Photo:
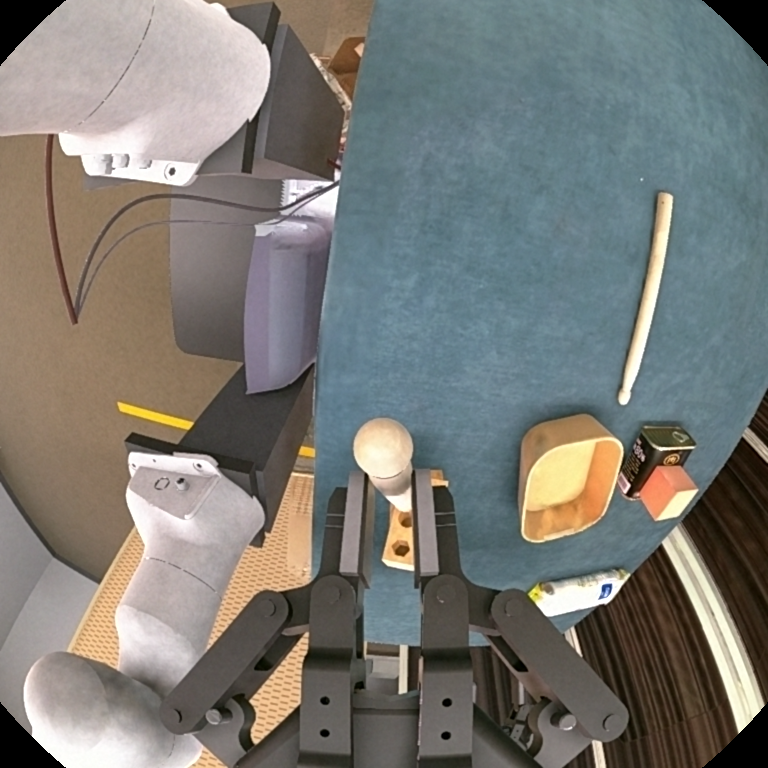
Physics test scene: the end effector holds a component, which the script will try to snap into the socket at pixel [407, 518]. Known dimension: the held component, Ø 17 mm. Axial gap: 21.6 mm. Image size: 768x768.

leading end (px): [404, 501]
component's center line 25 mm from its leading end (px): [403, 499]
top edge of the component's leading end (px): [404, 492]
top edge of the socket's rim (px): [407, 509]
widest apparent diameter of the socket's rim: 19 px
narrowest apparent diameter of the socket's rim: 18 px
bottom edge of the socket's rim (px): [407, 527]
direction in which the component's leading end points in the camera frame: [0.08, 0.39, 0.92]
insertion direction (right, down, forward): [0.11, 0.59, 0.80]
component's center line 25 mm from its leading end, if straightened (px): [402, 492]

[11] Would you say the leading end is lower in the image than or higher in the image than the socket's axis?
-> higher

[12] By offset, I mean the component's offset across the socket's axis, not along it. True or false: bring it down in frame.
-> True

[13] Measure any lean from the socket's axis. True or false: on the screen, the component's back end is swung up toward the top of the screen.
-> False

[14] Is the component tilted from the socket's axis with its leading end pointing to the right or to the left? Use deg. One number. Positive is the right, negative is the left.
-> -1

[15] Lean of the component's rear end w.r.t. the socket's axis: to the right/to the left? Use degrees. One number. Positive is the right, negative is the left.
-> 1
